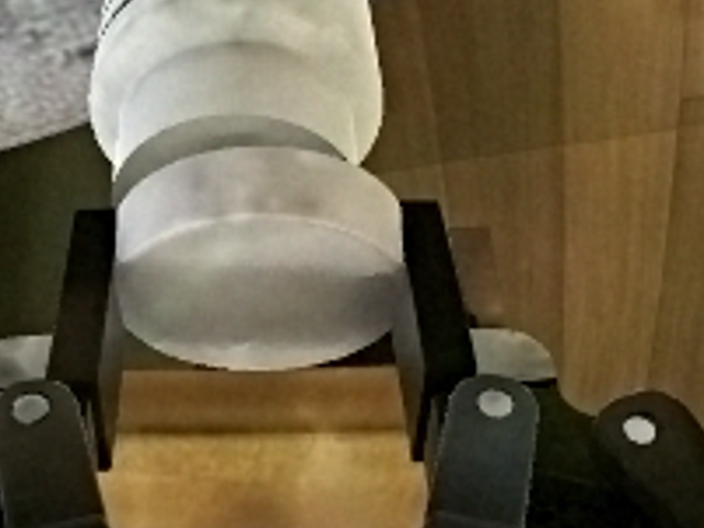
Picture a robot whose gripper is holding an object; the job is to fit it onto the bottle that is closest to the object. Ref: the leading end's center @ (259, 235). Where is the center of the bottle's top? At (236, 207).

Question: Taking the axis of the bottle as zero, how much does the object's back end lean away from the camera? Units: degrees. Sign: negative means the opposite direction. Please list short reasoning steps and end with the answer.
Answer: If it were straight, the object would be seen about 48° from end-on
It's seen about 56° from end-on
Its back end leans 56 - 48 = 8° away from the camera, so its leading end points towards the camera
Answer: 8
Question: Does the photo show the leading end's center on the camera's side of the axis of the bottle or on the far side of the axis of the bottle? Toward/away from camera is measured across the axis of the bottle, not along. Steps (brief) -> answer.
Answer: Leading end at (259, 235), bottle at (236, 207)
Gap along the axis ≈ 4.0 mm
Pushed straight on, it lands at (259, 217)
Its miss has a component of 10.4 px away from the camera
Scale that way ≈ 4.19 px/mm
Offset = 10.4 / 4.19 = 2.5 mm
Answer: far side
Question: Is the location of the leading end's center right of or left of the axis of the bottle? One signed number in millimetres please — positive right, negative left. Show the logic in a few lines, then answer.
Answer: Leading end at (259, 235), bottle at (236, 207)
Gap along the axis ≈ 4.0 mm
Pushed straight on, it lands at (259, 217)
Its miss has a component of 22.3 px right
Scale that way ≈ 6.16 px/mm
Offset = 22.3 / 6.16 = 3.6 mm
Answer: 3.6
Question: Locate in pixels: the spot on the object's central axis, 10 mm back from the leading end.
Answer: (259, 289)
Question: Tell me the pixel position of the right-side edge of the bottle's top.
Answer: (363, 206)
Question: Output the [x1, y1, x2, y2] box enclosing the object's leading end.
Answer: [113, 144, 405, 308]
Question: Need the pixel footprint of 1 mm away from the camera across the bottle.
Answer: 4.2
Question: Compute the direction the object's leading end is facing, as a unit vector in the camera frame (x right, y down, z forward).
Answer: [0.02, -0.81, 0.59]
